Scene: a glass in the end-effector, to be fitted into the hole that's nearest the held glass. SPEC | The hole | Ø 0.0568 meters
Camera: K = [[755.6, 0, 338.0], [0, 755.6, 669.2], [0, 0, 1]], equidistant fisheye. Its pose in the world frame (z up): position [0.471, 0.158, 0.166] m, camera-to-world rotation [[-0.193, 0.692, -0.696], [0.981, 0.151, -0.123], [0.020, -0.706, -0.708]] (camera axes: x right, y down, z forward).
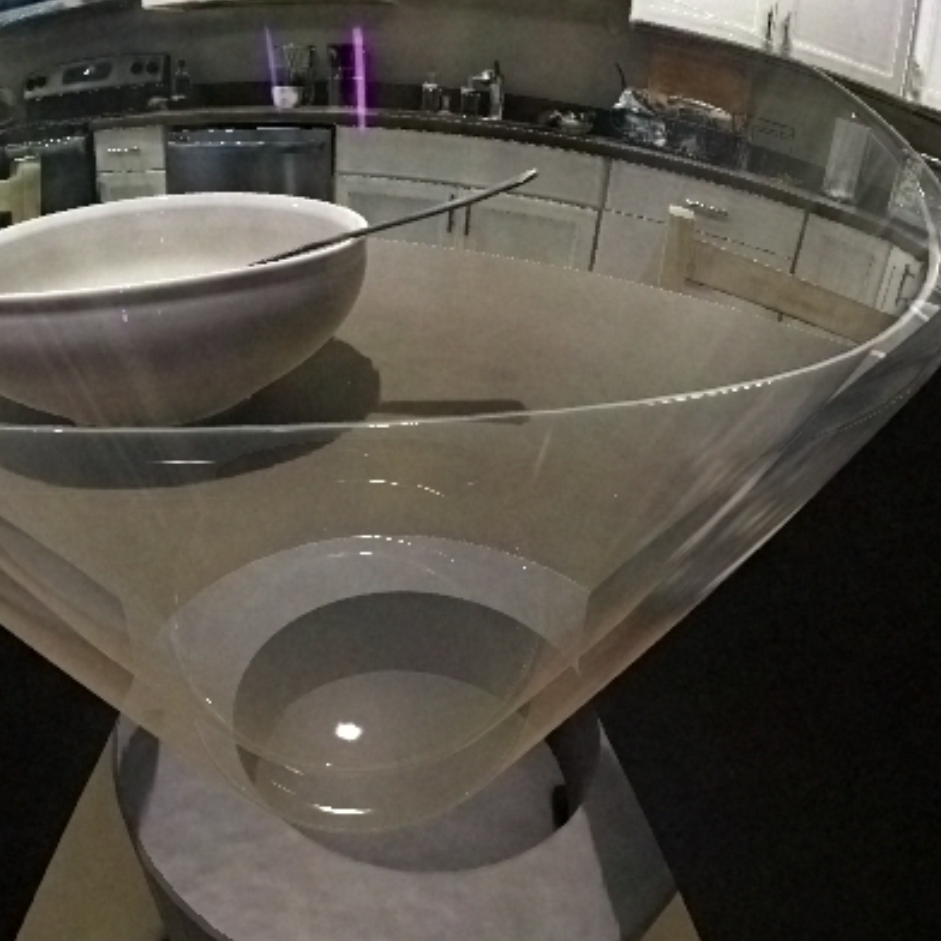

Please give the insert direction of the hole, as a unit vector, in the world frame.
[0.00, 0.00, -1.00]
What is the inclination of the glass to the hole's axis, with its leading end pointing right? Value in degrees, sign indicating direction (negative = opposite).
+1
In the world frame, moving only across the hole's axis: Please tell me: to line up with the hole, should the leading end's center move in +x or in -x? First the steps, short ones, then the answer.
Move right ≈ 9.7 mm, along [-0.07, 1.00, 0.00]
Move away from the camera ≈ 1.2 mm, along [-1.00, -0.07, 0.00]
x: 9.7 × -0.07 + 1.2 × -1.0 = -1.9 mm
Answer: -x
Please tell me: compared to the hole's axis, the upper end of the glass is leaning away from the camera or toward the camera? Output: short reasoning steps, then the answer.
If it were straight, the glass would be seen about 45° from end-on
It's seen about 27° from end-on
Its upper end leans 45 - 27 = 18° toward the camera, so its leading end points away from the camera
Answer: toward
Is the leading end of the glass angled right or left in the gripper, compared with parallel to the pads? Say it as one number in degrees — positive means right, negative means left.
0
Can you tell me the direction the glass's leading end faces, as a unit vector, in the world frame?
[-0.31, 0.00, -0.95]
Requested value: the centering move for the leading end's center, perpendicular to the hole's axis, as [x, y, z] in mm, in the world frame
[-1.9, 9.5, 0.0]
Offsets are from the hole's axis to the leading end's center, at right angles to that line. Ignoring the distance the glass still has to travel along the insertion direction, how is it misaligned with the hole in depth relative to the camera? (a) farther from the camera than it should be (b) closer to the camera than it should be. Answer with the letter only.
b
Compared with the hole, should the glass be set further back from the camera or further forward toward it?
Further back
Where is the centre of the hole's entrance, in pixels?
(419, 709)
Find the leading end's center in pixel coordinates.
(358, 667)
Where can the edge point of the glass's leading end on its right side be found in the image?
(530, 682)
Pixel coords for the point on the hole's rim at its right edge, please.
(599, 726)
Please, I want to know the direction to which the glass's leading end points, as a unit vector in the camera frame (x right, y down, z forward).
[0.04, 0.45, 0.89]
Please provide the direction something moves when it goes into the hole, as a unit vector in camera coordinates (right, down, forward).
[-0.02, 0.71, 0.71]
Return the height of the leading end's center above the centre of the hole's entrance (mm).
9.0 mm
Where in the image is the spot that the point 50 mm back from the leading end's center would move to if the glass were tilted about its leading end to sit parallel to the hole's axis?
(375, 325)
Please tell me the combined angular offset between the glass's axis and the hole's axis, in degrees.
18°
